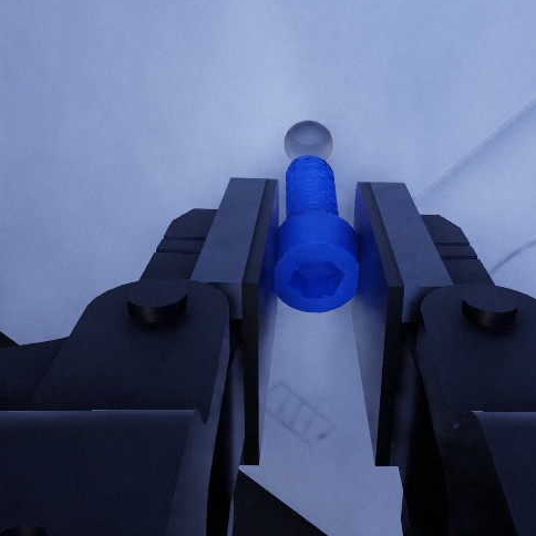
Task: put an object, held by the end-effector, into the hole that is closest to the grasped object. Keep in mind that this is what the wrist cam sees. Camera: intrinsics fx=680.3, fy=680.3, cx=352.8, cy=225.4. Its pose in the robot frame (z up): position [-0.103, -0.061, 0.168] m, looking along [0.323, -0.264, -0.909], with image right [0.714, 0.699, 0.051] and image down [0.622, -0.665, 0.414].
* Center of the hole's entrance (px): (308, 144)
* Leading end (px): (309, 175)
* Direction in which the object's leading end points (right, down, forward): [-0.09, -0.58, 0.81]
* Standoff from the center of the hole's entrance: 11.1 mm
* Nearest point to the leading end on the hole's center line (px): (308, 164)
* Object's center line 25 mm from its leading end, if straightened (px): (308, 237)
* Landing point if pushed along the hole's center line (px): (310, 155)
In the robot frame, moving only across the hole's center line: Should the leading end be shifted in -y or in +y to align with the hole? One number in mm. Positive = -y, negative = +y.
-1.3
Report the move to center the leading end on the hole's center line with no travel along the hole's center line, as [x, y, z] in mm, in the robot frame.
[-1.6, 1.3, 0.0]
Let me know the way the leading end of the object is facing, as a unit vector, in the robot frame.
[-0.16, 0.10, -0.98]
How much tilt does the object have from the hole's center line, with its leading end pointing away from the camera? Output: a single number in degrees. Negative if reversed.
-11
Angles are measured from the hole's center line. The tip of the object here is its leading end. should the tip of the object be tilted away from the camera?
yes
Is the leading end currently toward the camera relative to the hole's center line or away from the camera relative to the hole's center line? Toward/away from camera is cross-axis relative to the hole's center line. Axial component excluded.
Away
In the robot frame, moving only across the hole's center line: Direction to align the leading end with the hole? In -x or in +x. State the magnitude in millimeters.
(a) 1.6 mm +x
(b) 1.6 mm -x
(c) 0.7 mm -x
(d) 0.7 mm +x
b
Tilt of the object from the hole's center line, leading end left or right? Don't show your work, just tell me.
Left
